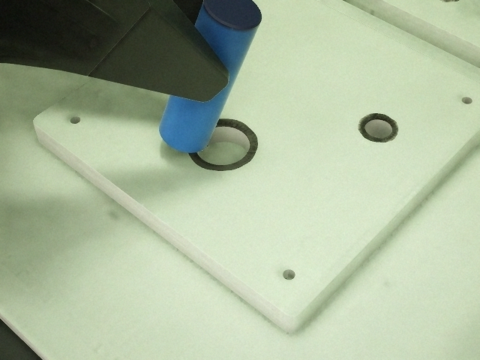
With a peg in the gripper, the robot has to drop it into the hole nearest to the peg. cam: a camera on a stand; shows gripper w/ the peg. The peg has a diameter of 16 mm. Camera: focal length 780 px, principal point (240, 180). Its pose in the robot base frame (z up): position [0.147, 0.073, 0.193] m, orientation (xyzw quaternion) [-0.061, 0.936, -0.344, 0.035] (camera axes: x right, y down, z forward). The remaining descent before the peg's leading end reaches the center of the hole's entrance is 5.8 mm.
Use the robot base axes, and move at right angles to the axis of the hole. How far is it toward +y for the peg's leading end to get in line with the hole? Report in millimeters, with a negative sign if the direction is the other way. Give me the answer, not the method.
-2.4
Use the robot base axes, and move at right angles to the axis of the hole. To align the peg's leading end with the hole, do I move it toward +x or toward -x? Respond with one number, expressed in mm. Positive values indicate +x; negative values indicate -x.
-11.3
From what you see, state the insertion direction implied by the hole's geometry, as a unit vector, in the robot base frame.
[0.00, 0.00, -1.00]
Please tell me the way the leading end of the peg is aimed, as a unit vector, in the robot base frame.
[0.33, 0.06, -0.94]
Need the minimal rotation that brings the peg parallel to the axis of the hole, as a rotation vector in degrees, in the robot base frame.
[-4, 19, 0]
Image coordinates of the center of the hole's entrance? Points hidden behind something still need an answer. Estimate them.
(222, 144)
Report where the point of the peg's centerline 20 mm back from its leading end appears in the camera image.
(202, 87)
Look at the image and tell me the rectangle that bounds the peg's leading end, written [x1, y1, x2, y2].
[158, 115, 208, 153]
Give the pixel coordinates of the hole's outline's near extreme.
(224, 165)
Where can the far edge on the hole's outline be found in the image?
(220, 124)
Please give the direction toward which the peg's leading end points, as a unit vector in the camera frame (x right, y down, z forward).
[-0.31, 0.63, 0.71]
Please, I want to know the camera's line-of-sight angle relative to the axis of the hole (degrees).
43.2
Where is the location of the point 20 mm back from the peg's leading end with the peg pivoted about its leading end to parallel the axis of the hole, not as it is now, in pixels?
(178, 85)
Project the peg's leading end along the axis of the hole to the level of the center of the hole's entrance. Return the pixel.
(185, 147)
